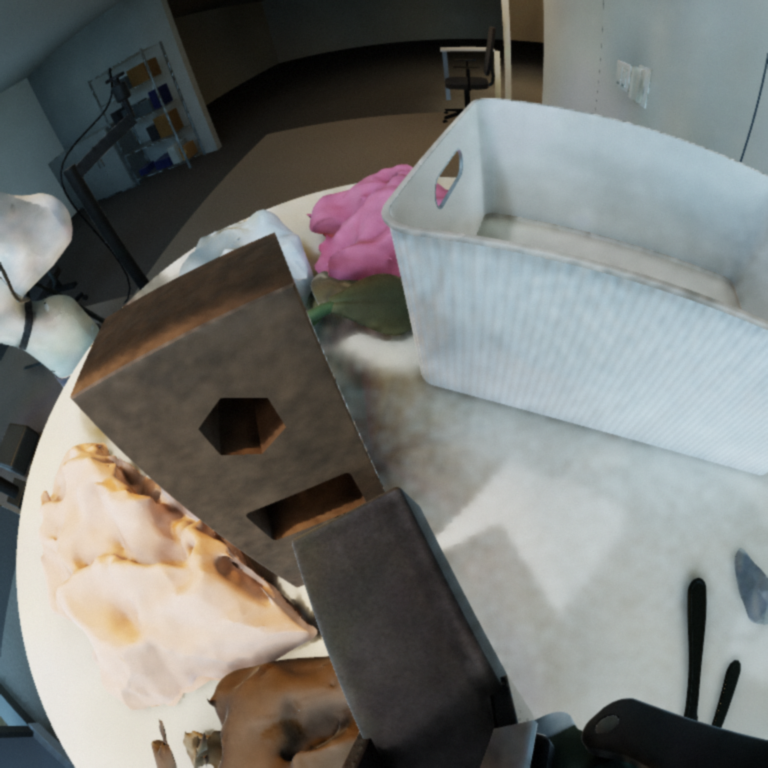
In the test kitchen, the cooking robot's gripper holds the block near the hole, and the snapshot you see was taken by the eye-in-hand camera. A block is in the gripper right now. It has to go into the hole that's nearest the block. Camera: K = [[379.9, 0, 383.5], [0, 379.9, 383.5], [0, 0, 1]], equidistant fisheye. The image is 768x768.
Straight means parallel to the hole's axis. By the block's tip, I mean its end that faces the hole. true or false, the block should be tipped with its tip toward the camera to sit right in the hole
false

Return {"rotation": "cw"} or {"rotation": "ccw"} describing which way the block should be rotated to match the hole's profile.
{"rotation": "cw"}

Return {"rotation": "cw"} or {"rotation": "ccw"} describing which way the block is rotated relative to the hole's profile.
{"rotation": "ccw"}

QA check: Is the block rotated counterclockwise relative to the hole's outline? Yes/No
Yes

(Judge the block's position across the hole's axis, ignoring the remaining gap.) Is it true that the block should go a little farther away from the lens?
Yes

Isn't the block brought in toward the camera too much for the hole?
Yes

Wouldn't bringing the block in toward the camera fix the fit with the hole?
No

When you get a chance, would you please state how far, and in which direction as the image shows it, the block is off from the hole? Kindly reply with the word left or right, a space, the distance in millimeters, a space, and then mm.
right 18 mm

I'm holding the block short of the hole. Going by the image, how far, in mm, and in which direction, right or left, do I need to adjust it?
18 mm, left

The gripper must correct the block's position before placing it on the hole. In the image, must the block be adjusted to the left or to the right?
To the left
